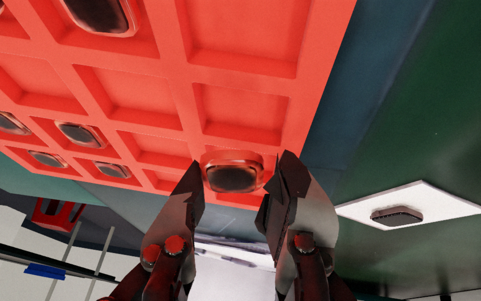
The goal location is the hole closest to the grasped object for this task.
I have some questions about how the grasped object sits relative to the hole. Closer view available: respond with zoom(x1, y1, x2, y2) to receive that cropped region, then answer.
zoom(160, 30, 350, 220)
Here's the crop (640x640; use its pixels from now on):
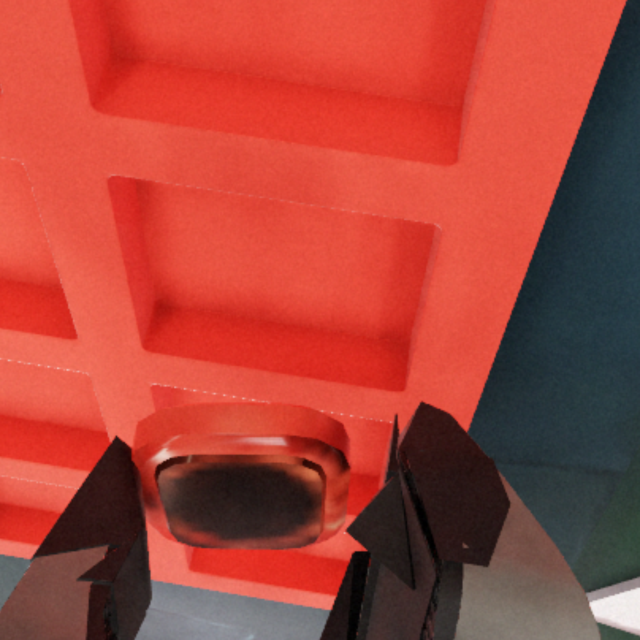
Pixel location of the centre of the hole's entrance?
[272, 297]
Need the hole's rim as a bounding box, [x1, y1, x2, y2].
[106, 175, 453, 394]
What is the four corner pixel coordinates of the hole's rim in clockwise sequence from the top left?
[106, 175], [453, 226], [403, 394], [135, 352]
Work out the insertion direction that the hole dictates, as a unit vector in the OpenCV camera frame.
[0.16, -0.87, 0.47]
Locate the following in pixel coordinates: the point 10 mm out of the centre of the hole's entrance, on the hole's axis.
[262, 346]
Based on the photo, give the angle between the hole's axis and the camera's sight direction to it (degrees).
56°
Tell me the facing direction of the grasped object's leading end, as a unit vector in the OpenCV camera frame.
[0.02, -0.86, 0.51]
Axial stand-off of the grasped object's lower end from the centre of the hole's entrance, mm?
30.0 mm
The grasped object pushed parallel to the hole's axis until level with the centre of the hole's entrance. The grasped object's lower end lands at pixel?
[274, 300]
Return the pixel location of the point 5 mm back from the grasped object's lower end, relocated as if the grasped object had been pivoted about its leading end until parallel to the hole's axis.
[239, 483]
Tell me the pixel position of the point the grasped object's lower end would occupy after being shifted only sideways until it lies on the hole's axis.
[242, 452]
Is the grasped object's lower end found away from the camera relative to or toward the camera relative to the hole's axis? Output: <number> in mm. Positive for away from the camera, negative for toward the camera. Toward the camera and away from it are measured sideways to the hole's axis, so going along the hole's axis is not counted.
0.7
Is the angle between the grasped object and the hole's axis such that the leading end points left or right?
left
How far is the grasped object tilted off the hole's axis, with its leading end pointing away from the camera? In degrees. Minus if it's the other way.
3
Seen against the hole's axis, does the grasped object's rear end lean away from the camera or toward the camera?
toward
